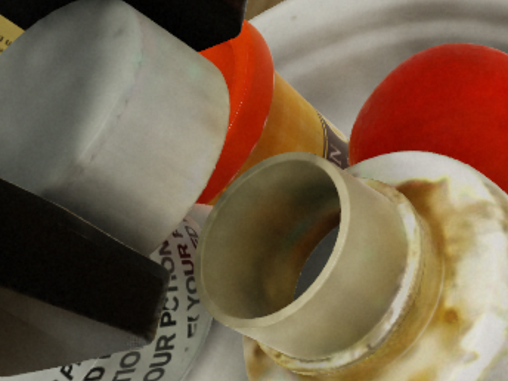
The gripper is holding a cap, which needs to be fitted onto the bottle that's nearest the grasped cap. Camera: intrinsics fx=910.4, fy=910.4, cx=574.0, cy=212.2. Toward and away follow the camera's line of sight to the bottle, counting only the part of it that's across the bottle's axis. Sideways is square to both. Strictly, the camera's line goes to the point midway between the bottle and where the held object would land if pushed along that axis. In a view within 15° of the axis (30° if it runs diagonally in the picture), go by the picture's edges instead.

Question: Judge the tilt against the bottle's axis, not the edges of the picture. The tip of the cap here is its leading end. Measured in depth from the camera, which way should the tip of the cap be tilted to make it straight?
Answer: Away from the camera

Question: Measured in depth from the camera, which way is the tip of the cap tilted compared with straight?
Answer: Toward the camera

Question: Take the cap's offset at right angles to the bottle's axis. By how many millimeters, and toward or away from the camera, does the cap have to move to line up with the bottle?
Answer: 5.8 mm toward the camera.

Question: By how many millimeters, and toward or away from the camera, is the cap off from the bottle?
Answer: 5.8 mm away from the camera.
